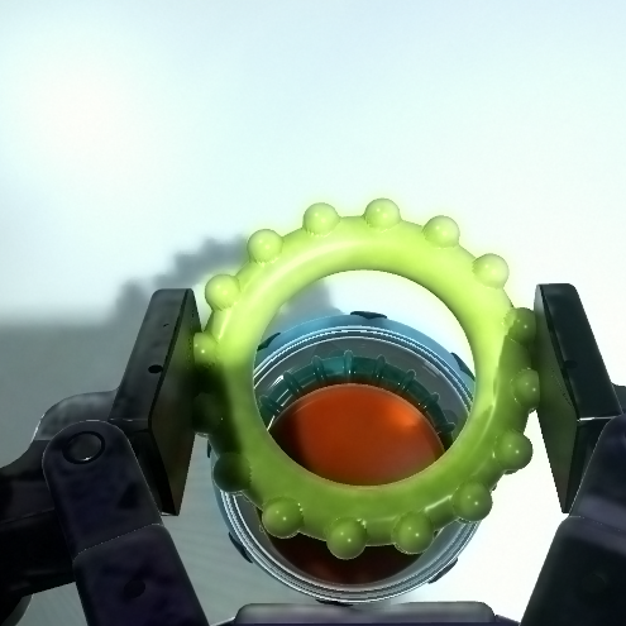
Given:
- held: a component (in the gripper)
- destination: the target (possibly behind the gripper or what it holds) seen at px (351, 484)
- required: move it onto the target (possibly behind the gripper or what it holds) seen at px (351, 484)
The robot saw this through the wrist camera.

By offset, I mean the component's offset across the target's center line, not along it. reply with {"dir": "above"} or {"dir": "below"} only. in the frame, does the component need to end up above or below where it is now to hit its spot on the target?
{"dir": "below"}
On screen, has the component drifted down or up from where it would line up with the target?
Up
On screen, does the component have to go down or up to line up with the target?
Down
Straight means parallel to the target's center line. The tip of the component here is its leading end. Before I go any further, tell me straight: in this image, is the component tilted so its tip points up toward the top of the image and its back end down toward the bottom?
No
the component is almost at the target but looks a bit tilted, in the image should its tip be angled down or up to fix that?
its tip should be angled up.
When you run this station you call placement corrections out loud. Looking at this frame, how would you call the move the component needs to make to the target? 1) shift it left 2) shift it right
1
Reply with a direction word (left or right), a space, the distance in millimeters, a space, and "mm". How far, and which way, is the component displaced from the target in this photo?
right 2.6 mm
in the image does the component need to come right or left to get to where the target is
left
